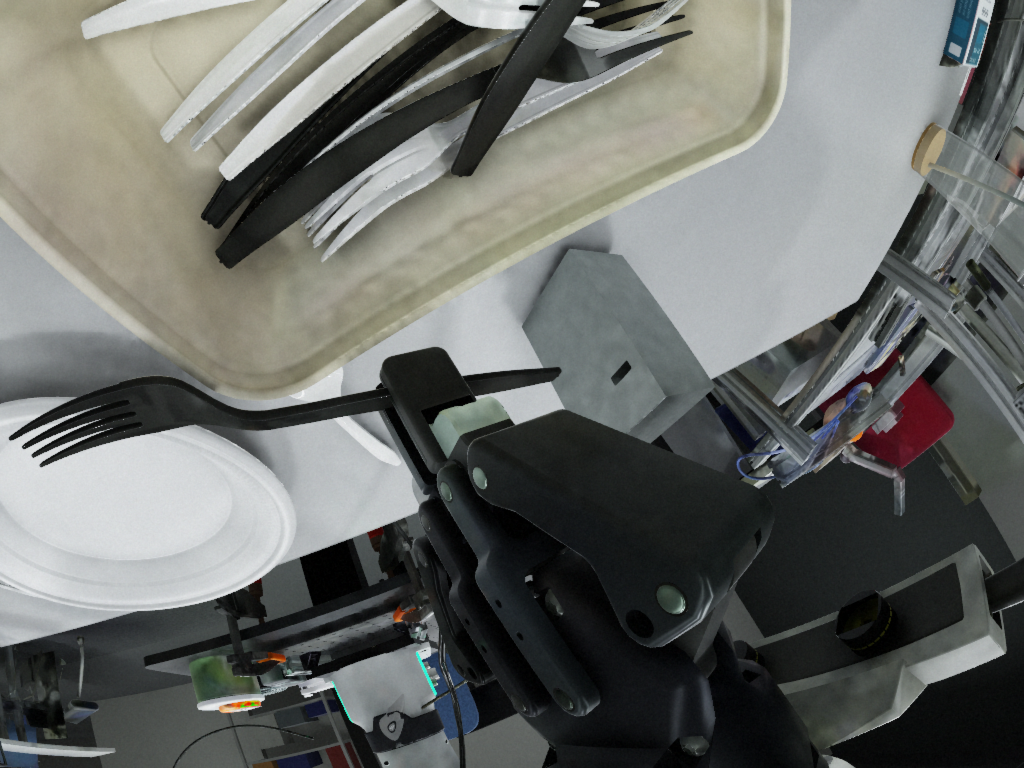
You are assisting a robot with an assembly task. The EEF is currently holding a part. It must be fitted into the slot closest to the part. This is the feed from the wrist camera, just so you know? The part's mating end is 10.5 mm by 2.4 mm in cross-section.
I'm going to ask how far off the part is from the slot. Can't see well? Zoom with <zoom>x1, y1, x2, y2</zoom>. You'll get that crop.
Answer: <zoom>450, 240, 650, 440</zoom>
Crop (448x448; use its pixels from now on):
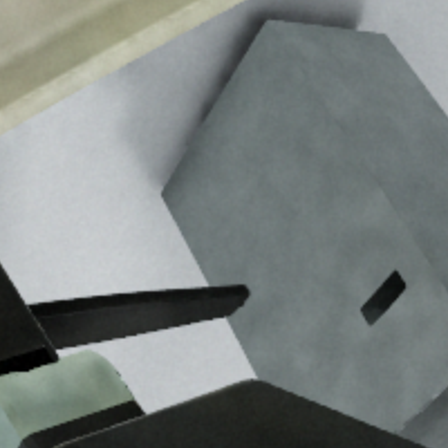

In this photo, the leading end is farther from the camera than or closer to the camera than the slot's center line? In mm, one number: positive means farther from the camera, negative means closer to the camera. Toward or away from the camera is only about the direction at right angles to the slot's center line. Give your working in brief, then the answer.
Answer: Leading end at (242,299), slot at (383,298)
Gap along the axis ≈ 30.3 mm
Pushed straight in, it lands at (368,285)
Its miss has a component of 12.7 px farther from the camera
Scale that way ≈ 3.89 px/mm
Offset = 12.7 / 3.89 = 3.3 mm
Answer: 3.3

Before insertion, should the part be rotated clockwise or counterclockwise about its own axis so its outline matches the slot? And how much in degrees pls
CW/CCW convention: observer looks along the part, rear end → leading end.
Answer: Counterclockwise, 6°

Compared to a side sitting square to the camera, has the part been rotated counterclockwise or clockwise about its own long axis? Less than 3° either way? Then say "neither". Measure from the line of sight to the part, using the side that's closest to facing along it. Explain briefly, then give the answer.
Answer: Across its leading end, its midline runs from (239,294) to (245,305)
Square to the camera, that would run from (241,293) to (243,306)
So it's rolled about 25° counterclockwise
Answer: Counterclockwise

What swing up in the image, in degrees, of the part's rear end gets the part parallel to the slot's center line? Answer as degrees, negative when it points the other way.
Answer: 2

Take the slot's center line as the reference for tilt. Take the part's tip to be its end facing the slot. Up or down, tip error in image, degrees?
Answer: Up 2°

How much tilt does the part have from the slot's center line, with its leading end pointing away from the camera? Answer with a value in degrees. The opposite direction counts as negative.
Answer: 0
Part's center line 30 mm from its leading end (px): (87,324)
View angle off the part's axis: 51°
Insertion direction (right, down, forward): [0.84, -0.10, 0.54]
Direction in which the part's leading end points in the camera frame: [0.83, -0.14, 0.54]
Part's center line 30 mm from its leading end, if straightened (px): (86,316)
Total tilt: 2°
